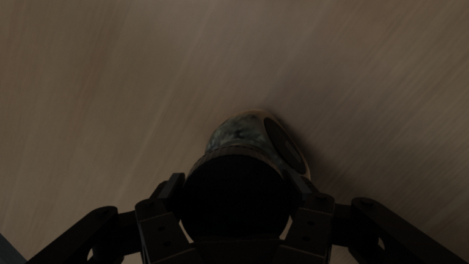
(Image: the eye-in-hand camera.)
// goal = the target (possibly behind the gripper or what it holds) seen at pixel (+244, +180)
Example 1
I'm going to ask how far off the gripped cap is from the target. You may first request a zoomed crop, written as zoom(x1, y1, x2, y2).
zoom(170, 94, 340, 264)
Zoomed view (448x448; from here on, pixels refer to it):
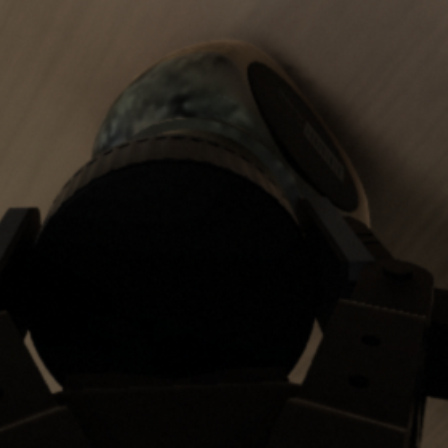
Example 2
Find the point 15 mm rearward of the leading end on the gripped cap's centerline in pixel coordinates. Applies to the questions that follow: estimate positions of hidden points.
[171, 290]
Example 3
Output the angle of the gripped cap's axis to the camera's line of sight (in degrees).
25.3°
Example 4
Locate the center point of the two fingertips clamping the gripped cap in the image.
[169, 240]
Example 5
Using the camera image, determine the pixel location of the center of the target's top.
[195, 228]
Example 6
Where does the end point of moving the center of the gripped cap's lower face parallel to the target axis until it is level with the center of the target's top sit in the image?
[195, 227]
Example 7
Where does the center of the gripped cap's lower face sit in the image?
[170, 260]
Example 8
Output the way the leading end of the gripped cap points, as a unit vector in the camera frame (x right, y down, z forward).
[-0.02, -0.18, 0.98]
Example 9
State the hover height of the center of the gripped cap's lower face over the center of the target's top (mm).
21.7 mm
